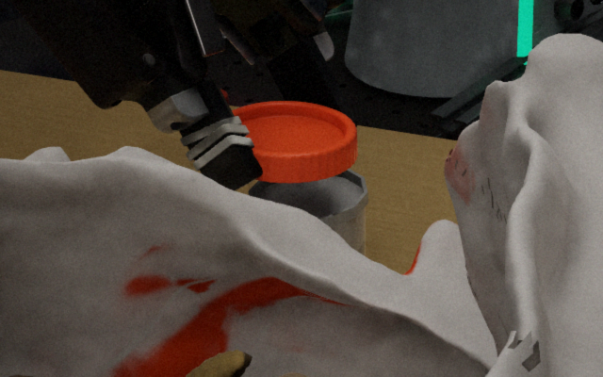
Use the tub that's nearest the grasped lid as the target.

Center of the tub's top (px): x=307, y=191
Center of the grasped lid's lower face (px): x=286, y=153
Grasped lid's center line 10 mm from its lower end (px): x=286, y=127
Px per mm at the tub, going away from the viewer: 1.3
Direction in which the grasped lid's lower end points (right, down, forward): [-0.02, 0.90, 0.43]
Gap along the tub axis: 23 mm
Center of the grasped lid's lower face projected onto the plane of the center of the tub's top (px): x=292, y=209
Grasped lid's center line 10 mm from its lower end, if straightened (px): x=283, y=128

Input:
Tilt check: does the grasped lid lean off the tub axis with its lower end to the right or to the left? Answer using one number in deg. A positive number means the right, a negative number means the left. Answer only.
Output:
-6

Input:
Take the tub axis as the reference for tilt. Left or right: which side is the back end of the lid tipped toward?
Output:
Right

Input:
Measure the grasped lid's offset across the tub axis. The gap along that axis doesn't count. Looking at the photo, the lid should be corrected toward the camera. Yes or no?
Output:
No

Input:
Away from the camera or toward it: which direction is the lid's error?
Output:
Toward the camera.

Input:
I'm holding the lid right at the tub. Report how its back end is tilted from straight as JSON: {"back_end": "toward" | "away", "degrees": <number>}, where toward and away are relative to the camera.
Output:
{"back_end": "away", "degrees": 2}
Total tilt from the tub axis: 7°
